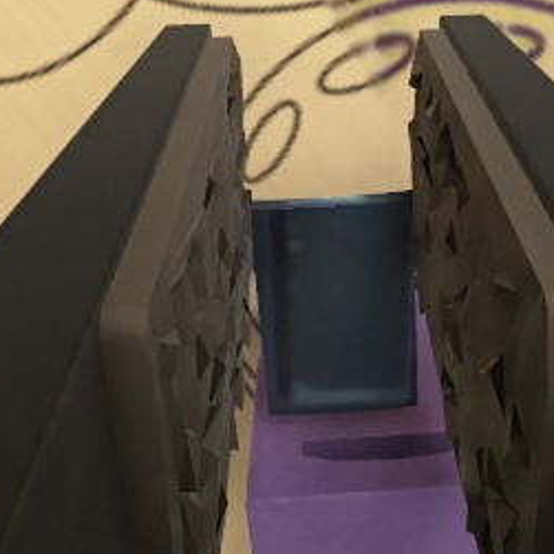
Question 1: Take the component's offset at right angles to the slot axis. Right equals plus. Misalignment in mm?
-4.4 mm
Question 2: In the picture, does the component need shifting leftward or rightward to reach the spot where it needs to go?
It needs shifting rightward.
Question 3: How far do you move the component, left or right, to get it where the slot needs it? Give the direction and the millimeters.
4.4 mm right
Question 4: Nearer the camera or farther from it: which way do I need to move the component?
Nearer the camera.
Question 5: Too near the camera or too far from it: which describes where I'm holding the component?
Too far from it.
